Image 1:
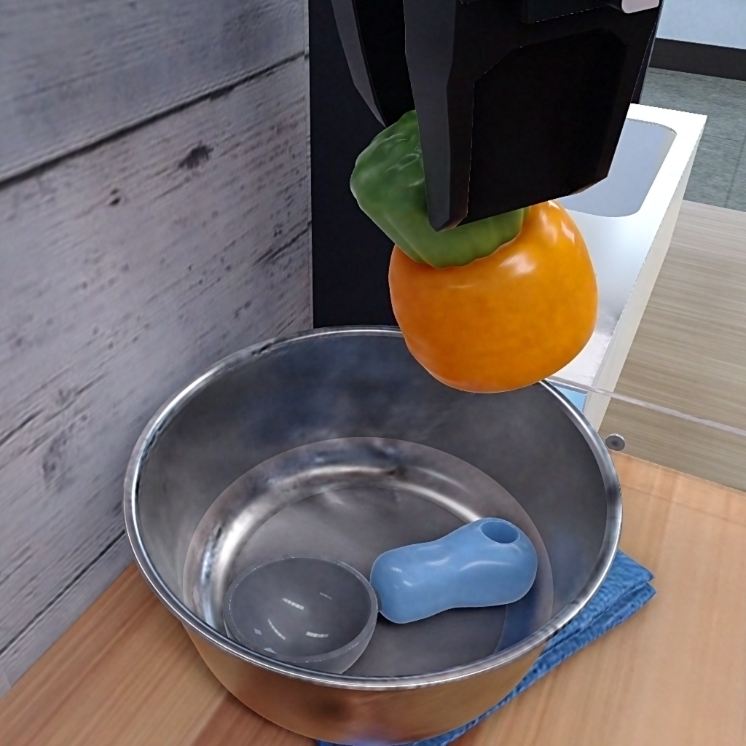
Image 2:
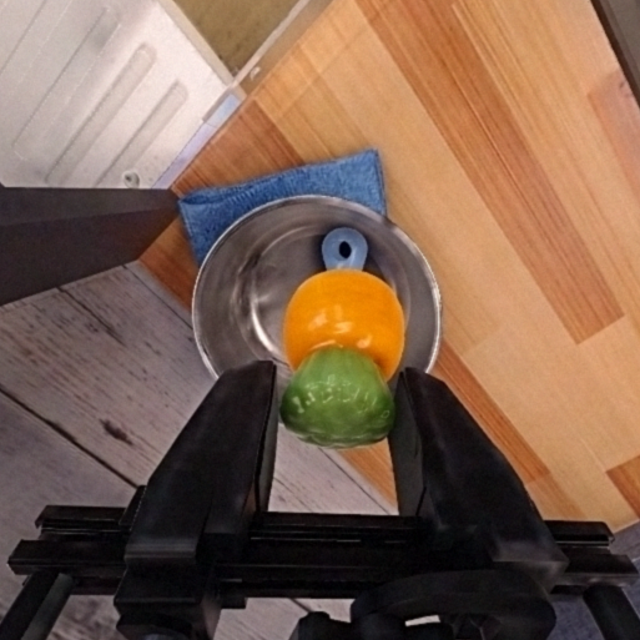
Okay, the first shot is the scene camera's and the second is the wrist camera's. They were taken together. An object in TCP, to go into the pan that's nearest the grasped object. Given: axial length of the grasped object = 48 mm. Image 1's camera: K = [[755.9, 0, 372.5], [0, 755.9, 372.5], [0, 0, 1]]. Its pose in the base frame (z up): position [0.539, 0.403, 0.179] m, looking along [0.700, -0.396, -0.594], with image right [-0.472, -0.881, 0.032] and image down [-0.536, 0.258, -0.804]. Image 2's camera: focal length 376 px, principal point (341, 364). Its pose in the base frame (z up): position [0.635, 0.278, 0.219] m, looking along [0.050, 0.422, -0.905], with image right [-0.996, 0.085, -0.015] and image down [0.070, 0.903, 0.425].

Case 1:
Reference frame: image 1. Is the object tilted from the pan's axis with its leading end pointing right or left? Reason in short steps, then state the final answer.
Leading end at (506, 331)
20 mm back along its center line: (480, 257)
If it were straight, that would be at (521, 242)
The difference has a component of 39.6 px left
At about 5.39 px/mm, that's 39.6 / 5.39 = 7.3 mm
Its back end leans asin(7.3 / 20) = 21° that way, so its leading end points right
Final answer: Right
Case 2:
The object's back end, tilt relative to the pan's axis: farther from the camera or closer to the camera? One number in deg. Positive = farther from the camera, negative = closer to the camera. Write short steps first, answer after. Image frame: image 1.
If it were straight, the object would be seen about 58° from end-on
It's seen about 47° from end-on
Its back end leans 58 - 47 = 11° closer to the camera, so its leading end points farther from the camera
Final answer: -11
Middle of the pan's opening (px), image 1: (375, 462)
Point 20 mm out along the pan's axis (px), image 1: (378, 395)
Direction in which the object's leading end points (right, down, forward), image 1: [0.36, 0.65, 0.66]
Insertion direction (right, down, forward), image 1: [-0.03, 0.80, 0.59]
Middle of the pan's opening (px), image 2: (318, 331)
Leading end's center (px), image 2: (345, 309)
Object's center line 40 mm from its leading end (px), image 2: (340, 407)
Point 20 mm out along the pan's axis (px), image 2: (315, 347)
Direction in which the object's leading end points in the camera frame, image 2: [0.03, -0.76, 0.65]
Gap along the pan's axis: 39.4 mm
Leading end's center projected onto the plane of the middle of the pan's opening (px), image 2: (345, 283)
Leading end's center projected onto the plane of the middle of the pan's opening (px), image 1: (483, 472)
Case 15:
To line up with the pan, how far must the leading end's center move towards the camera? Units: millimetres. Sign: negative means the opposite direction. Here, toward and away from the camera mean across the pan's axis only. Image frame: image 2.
-23.8
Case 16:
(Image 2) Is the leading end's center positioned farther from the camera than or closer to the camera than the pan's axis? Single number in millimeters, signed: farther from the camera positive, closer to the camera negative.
-23.8
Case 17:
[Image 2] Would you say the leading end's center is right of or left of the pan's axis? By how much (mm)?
Right, 9.1 mm
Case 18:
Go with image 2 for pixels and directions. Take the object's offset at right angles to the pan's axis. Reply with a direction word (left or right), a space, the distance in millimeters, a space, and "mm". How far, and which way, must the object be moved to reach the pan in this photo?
left 9.1 mm
